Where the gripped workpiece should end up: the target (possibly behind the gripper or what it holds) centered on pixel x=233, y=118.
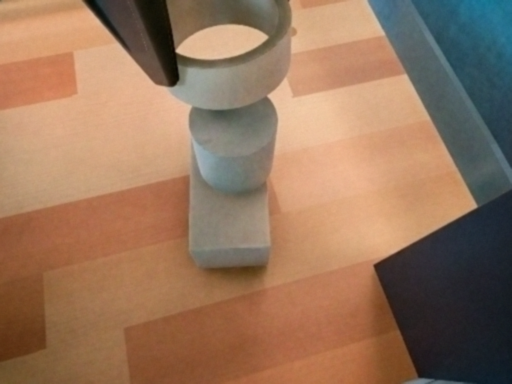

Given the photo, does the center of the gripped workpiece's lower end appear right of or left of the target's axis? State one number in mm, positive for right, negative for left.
-1.3

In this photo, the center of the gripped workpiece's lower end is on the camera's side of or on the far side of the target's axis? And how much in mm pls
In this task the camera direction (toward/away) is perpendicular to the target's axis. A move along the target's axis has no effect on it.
Far side, 13.0 mm

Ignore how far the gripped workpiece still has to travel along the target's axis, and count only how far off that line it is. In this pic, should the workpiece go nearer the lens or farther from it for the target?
Nearer

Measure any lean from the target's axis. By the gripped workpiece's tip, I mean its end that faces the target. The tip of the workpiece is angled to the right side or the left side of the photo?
It is angled to the right side.

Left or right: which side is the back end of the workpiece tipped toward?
Left

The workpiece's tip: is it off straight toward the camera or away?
Toward, by 6°.

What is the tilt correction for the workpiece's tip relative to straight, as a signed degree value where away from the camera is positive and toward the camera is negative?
+6°
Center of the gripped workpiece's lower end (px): [224, 60]
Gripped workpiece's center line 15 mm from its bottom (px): [217, 16]
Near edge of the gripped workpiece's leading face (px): [227, 110]
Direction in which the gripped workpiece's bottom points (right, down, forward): [0.06, 0.49, 0.87]
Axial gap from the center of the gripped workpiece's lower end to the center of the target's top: 12.0 mm
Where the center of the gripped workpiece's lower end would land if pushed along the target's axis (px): [226, 86]
